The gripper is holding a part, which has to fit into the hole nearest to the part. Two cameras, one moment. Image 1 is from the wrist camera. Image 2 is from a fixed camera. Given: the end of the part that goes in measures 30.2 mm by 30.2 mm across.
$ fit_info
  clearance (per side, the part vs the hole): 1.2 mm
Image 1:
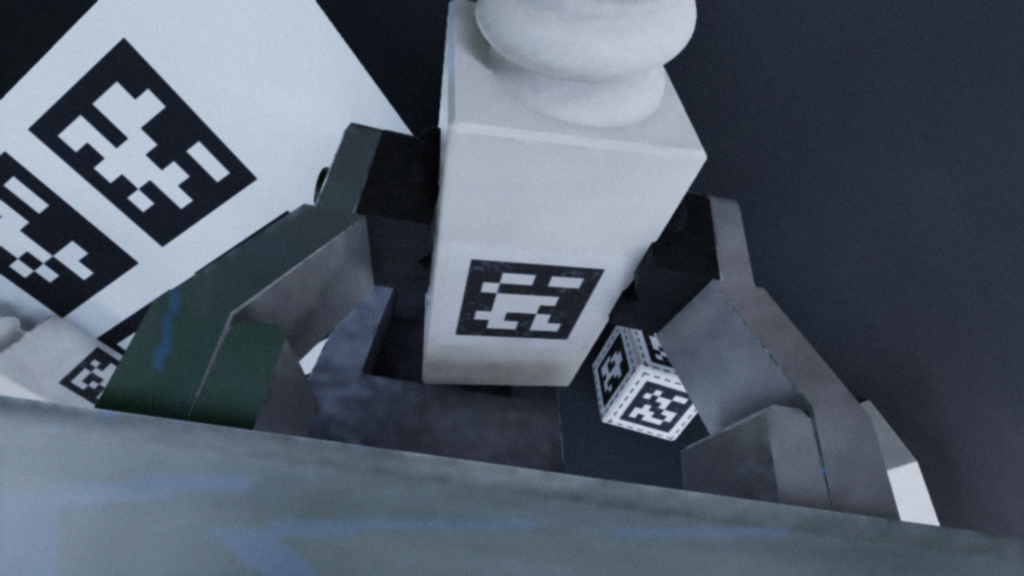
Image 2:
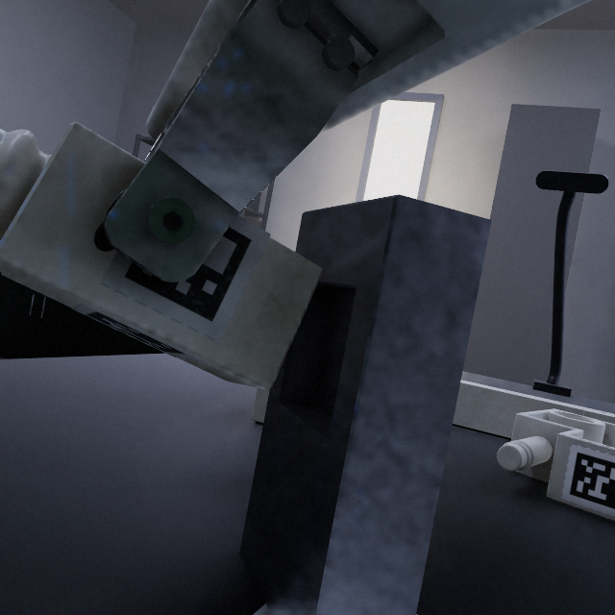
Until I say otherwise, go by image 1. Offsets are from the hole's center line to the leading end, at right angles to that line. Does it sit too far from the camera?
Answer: No.

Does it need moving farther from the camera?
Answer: Yes.

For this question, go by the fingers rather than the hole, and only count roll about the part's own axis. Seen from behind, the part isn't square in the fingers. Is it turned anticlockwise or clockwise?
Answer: anticlockwise

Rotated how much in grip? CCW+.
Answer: +9°

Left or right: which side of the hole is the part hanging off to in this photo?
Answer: right

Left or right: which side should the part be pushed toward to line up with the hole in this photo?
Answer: left

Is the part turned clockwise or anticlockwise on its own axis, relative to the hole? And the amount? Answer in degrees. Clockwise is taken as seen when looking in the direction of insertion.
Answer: Anticlockwise, 9°

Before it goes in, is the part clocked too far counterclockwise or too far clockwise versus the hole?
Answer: counterclockwise

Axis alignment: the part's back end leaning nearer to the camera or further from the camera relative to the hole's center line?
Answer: Nearer

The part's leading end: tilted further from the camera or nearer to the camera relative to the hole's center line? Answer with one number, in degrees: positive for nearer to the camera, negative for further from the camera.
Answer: -18
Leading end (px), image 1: [493, 323]
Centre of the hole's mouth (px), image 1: [450, 335]
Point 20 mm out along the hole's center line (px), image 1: [463, 262]
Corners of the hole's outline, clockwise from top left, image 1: [394, 283], [520, 305], [519, 398], [360, 373]
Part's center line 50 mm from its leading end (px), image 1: [549, 129]
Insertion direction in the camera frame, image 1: [-0.20, 0.81, 0.55]
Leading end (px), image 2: [273, 329]
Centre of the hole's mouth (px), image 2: [313, 350]
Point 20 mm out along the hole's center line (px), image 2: [230, 338]
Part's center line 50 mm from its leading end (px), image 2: [76, 225]
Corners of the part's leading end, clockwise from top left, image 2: [274, 280], [325, 268], [271, 391], [228, 382]
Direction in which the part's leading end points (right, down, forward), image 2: [0.81, 0.45, 0.36]
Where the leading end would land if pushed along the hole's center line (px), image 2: [301, 333]
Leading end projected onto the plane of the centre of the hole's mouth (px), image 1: [487, 349]

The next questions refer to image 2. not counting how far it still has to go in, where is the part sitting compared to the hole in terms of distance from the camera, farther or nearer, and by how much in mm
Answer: farther, 8.6 mm

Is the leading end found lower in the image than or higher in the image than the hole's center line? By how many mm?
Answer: Higher, 3.5 mm

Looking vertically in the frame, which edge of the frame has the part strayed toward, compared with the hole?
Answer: The top edge
